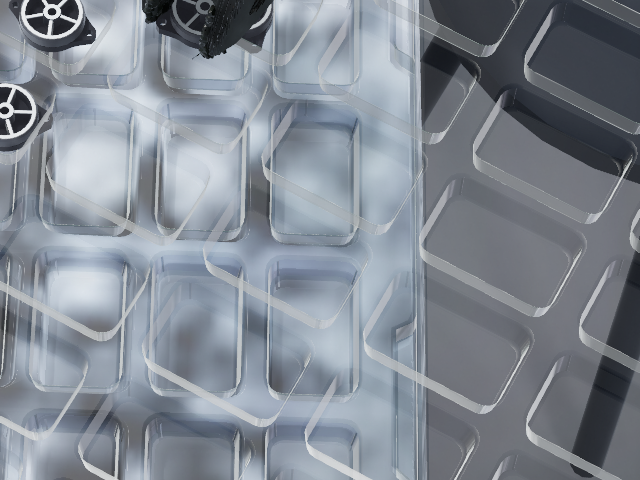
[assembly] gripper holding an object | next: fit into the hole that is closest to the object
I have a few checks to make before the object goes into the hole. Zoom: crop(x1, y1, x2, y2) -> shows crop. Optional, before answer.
crop(30, 0, 380, 350)
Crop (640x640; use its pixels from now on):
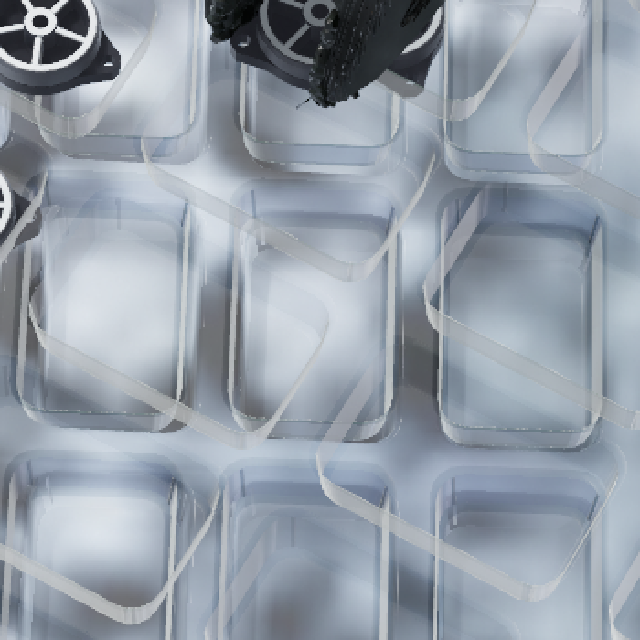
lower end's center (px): [319, 33]
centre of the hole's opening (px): [288, 145]
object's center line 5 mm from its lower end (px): [319, 17]
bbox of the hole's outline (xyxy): [126, 21, 449, 272]
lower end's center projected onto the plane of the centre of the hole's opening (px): [311, 152]

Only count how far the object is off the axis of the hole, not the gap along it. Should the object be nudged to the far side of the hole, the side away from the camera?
Yes

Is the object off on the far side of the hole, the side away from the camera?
No

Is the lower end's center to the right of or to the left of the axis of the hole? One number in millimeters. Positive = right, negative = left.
3.7

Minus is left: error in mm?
3.7 mm

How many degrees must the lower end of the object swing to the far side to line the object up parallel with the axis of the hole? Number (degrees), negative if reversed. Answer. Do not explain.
-1
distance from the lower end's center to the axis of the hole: 3.8 mm
